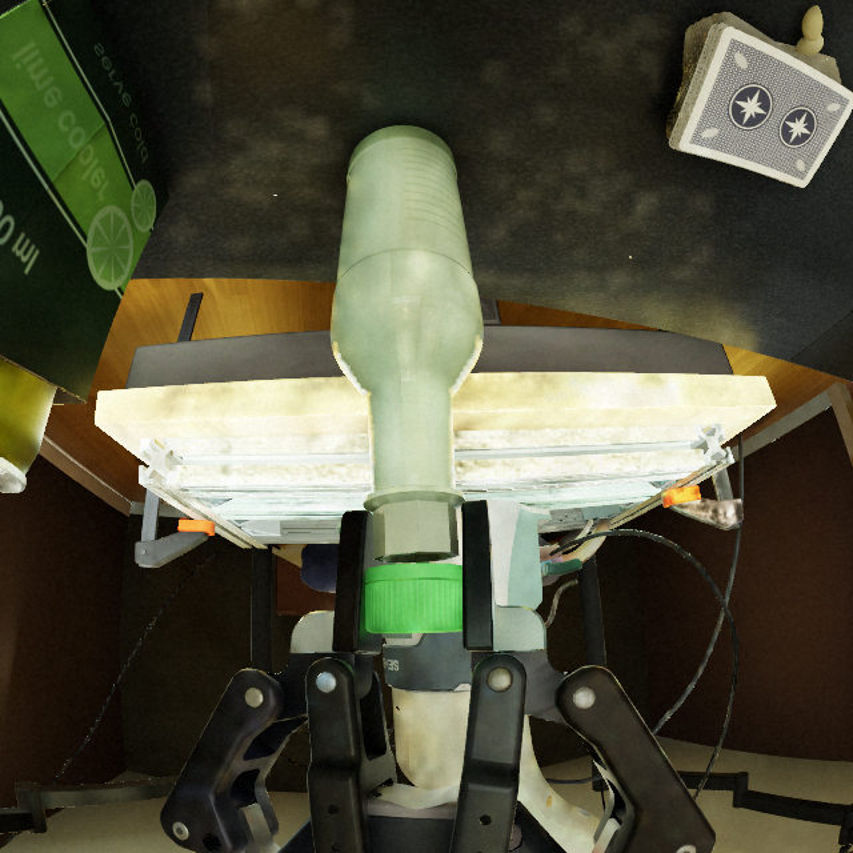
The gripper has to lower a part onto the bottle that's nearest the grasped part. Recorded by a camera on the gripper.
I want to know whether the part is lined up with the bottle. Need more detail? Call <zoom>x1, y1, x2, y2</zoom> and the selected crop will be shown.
<zoom>340, 520, 490, 670</zoom>
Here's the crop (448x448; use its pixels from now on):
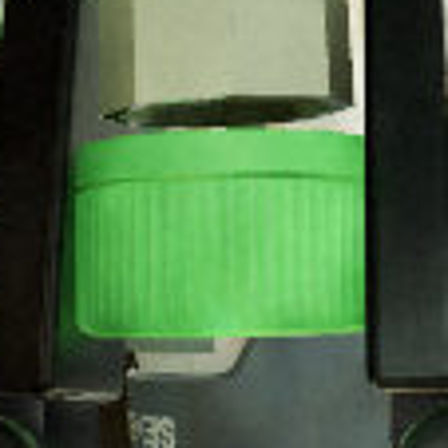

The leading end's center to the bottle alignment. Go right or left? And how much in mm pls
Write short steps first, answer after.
Leading end at (230, 152), bottle at (229, 113)
Gap along the axis ≈ 3.1 mm
Pushed straight on, it lands at (229, 116)
Its miss has a component of 0.4 px left
Scale that way ≈ 11.9 px/mm
Offset = 0.4 / 11.9 = 0.0 mm
So: 0.0 mm
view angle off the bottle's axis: 82°
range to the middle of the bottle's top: 11.2 cm
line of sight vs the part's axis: 82°
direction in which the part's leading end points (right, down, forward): [-0.03, -0.89, 0.45]
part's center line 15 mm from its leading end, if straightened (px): (240, 327)
